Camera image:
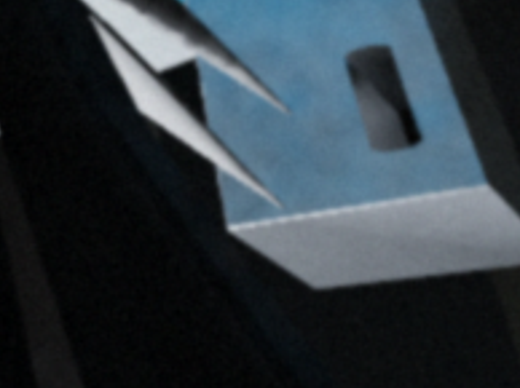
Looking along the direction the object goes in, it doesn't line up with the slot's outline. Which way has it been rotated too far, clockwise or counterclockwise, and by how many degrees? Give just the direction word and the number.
clockwise 17

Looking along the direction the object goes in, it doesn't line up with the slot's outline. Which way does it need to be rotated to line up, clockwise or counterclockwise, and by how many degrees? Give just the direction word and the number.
counterclockwise 17

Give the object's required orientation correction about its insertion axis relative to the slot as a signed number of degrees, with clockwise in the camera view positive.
-17°

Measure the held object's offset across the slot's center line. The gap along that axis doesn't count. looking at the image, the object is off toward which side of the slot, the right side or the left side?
the left side

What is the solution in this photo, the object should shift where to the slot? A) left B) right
B

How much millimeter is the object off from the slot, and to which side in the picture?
12.8 mm to the left

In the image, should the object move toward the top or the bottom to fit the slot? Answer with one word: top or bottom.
top
